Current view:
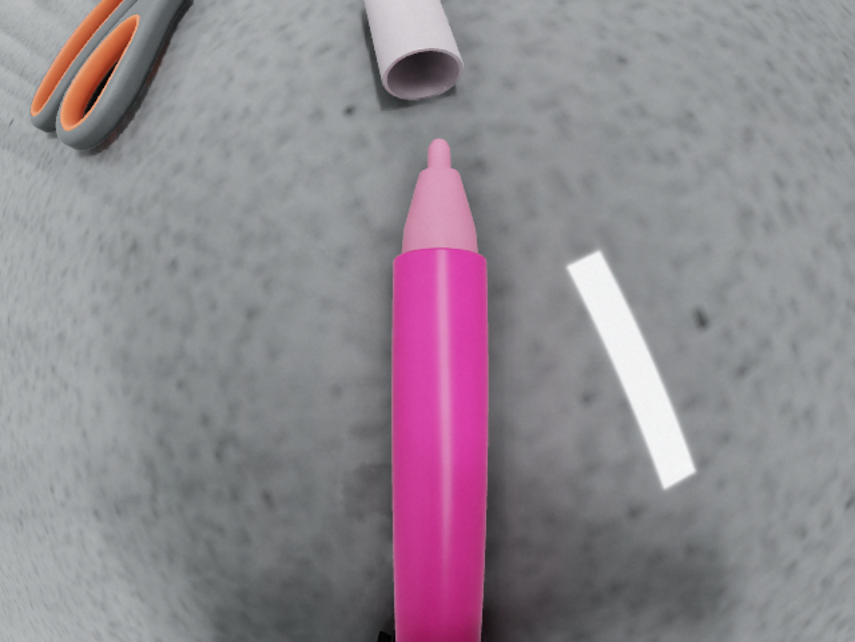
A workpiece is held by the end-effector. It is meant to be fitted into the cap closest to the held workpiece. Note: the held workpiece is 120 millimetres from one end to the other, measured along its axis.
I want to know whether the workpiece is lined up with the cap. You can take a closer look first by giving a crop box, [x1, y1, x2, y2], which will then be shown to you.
[280, 0, 570, 290]
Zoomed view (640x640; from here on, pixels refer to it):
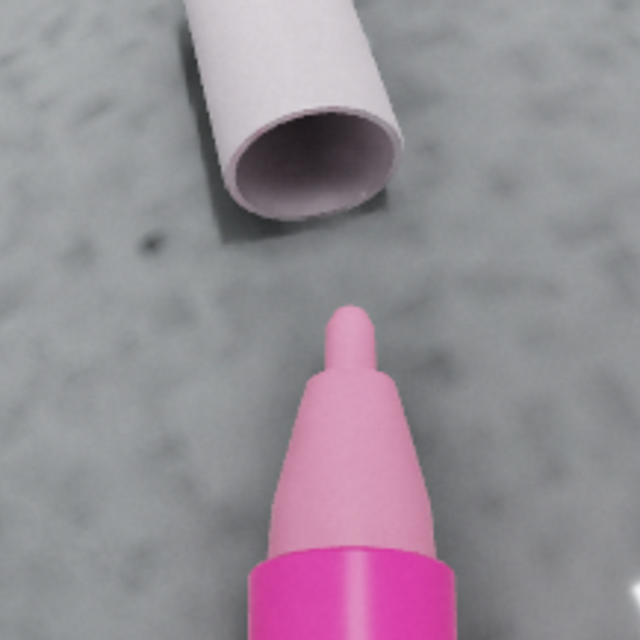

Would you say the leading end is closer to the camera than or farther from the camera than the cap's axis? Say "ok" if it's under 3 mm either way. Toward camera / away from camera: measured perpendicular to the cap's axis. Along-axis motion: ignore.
ok

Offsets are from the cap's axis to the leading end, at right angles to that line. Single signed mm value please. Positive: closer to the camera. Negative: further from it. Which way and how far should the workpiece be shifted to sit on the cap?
1.8

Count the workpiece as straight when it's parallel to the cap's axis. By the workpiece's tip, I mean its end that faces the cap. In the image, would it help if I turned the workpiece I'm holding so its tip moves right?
No

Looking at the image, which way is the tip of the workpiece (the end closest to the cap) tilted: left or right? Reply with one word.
right
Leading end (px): (349, 313)
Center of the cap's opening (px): (315, 166)
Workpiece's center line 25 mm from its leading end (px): (352, 604)
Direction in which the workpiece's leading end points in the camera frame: [0.00, -0.99, 0.11]
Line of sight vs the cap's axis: 50.3°
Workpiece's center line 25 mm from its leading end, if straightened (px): (421, 595)
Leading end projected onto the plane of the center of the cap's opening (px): (313, 180)
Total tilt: 12.0°
